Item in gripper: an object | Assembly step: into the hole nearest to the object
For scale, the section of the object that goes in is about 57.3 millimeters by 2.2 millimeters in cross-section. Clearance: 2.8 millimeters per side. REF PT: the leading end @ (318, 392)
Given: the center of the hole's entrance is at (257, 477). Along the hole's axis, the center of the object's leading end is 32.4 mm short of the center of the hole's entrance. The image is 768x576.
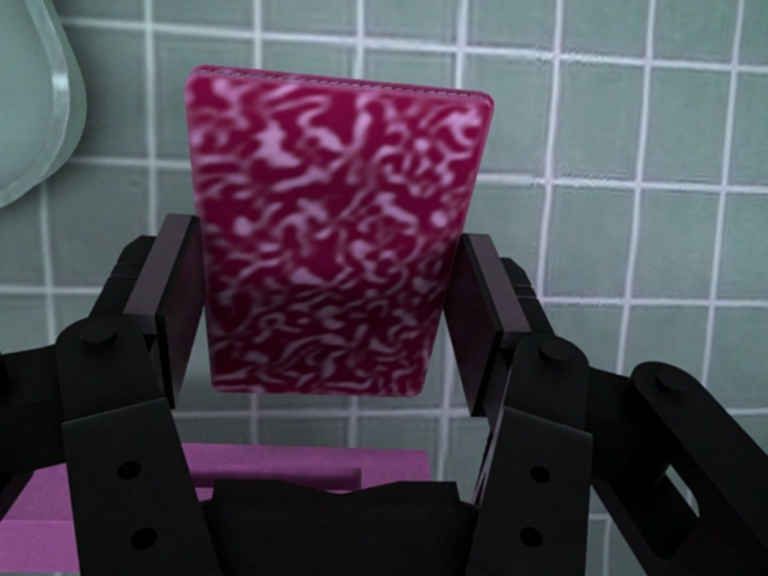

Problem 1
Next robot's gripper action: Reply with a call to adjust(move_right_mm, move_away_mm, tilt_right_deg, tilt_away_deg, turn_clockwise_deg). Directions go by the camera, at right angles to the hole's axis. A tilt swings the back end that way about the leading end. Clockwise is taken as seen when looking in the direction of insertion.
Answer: adjust(-16.1, -6.7, 1, -1, 0)
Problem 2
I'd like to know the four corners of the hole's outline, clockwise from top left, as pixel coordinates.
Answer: (151, 462), (361, 468), (362, 490), (145, 486)
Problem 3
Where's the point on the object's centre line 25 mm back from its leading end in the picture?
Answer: (324, 328)
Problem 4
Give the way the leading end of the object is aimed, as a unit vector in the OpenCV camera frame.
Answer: [-0.13, 0.75, 0.64]
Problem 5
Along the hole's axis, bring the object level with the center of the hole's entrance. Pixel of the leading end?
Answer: (311, 458)
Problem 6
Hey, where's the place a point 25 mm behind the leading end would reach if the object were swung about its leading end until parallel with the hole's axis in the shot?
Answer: (325, 329)
